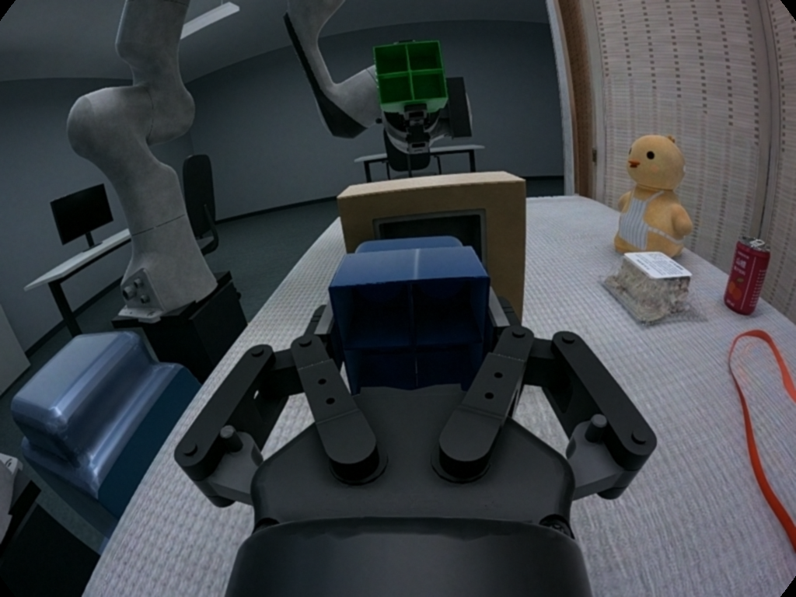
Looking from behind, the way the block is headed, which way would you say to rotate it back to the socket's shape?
Counterclockwise.

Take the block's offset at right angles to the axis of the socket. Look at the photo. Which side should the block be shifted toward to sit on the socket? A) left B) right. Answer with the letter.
B

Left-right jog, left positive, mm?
-15.0 mm
